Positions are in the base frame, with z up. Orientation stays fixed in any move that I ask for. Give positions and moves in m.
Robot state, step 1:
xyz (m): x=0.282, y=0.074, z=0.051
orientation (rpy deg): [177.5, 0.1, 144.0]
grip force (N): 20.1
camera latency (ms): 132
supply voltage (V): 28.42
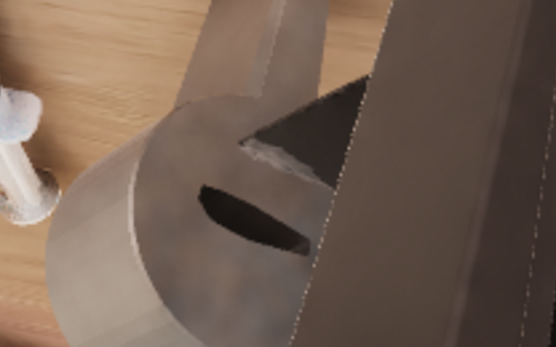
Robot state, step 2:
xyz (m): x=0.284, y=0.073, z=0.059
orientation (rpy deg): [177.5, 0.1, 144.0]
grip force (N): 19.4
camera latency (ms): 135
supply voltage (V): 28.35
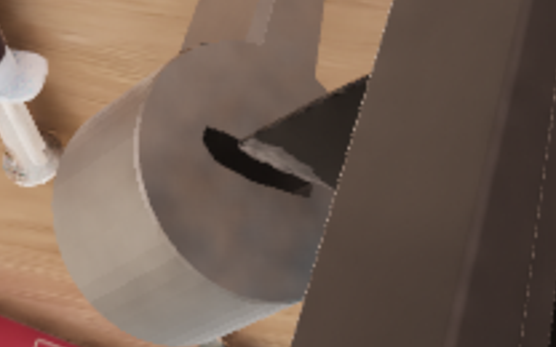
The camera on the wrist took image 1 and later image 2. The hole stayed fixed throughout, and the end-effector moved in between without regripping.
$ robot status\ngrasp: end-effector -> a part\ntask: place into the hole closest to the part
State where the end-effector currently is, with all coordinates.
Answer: x=0.284, y=0.073, z=0.059

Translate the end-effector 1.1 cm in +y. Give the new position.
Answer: x=0.284, y=0.084, z=0.059

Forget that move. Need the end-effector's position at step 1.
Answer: x=0.282, y=0.074, z=0.051

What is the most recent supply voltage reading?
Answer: 28.35 V
